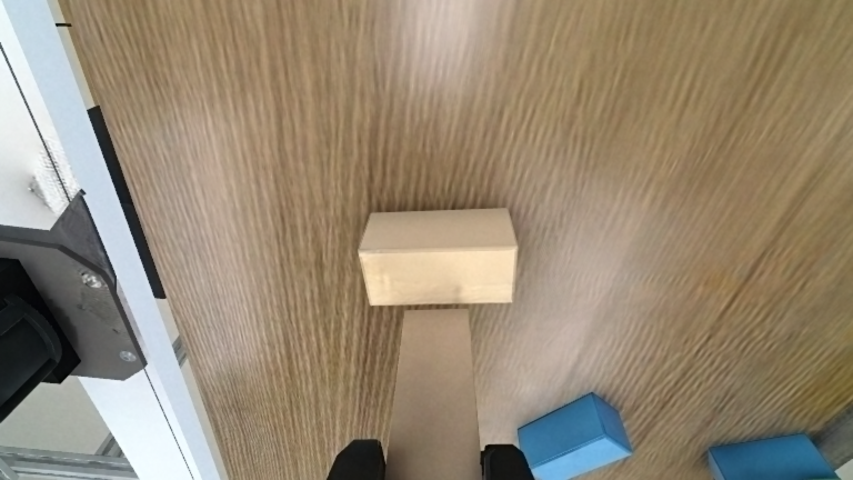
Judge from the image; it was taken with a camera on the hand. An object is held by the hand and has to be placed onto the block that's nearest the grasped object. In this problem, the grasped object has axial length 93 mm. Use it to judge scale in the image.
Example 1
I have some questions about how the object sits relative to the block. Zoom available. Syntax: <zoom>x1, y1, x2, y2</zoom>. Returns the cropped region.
<zoom>300, 130, 650, 480</zoom>
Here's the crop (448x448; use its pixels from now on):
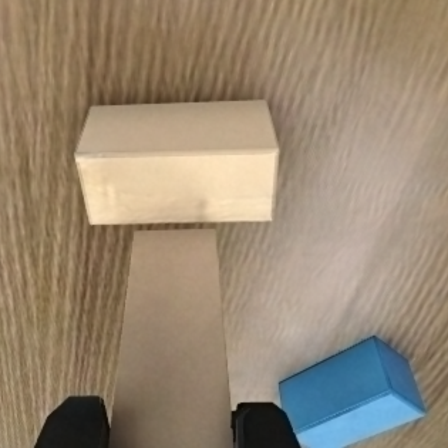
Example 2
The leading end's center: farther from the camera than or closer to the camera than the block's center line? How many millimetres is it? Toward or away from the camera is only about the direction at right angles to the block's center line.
farther, 25 mm
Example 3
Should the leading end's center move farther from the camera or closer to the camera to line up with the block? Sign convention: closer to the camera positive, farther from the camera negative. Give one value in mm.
+25
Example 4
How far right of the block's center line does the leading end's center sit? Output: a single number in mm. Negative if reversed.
0
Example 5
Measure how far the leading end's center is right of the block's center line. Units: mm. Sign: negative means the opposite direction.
0
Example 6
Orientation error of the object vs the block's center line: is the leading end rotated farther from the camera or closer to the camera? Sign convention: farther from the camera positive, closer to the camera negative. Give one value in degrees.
+10
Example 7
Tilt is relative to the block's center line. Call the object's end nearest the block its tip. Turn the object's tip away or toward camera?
toward
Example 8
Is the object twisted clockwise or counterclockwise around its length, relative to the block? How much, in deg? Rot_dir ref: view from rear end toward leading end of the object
counterclockwise, 1°
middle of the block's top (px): (177, 190)
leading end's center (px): (176, 251)
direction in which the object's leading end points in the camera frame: [0.04, -0.42, 0.91]
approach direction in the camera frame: [0.04, -0.57, 0.82]
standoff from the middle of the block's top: 3 mm
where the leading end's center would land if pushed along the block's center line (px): (176, 246)
